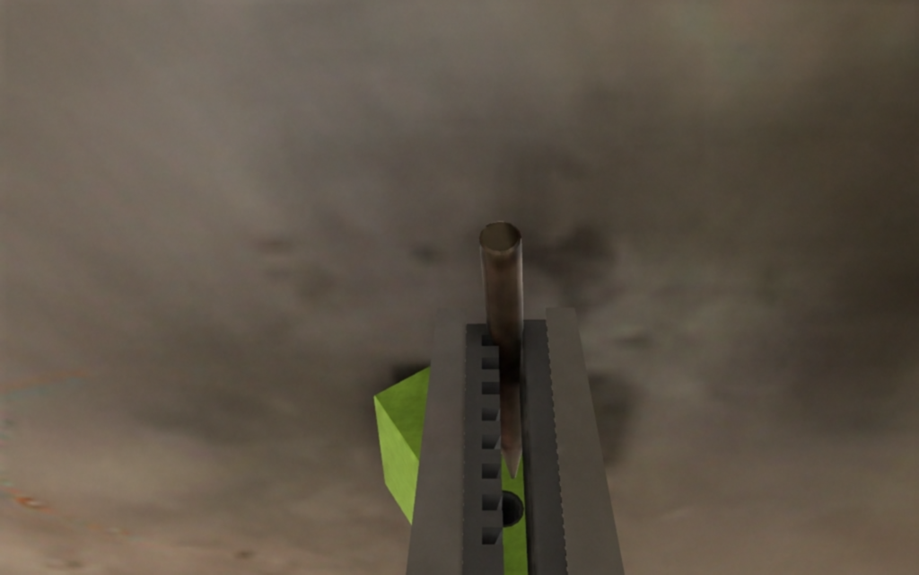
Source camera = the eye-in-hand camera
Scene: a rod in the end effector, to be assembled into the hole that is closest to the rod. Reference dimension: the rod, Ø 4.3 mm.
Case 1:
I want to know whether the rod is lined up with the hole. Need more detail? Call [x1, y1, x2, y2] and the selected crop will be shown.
[360, 320, 600, 560]
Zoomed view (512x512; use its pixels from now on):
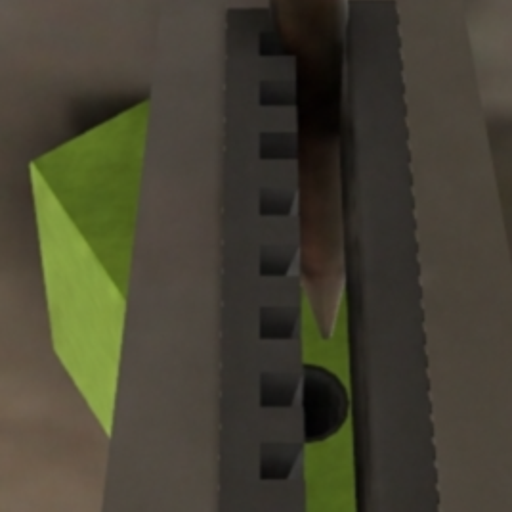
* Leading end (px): (326, 334)
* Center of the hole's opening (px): (305, 402)
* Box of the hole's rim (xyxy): [269, 369, 343, 437]
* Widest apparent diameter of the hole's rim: 76 px
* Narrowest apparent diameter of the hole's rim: 68 px
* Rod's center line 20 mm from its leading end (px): (320, 220)
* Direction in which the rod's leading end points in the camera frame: [0.07, 0.54, 0.84]
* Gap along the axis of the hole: 3.9 mm
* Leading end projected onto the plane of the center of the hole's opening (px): (324, 360)
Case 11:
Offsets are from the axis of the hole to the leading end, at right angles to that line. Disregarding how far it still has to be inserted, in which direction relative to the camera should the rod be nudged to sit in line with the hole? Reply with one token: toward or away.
toward
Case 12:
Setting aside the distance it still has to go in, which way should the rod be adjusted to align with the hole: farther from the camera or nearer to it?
Nearer
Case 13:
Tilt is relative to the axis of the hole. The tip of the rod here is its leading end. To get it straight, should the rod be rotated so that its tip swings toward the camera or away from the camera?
Toward the camera
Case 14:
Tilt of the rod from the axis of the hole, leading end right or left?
Right
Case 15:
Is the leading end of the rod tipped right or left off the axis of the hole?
Right
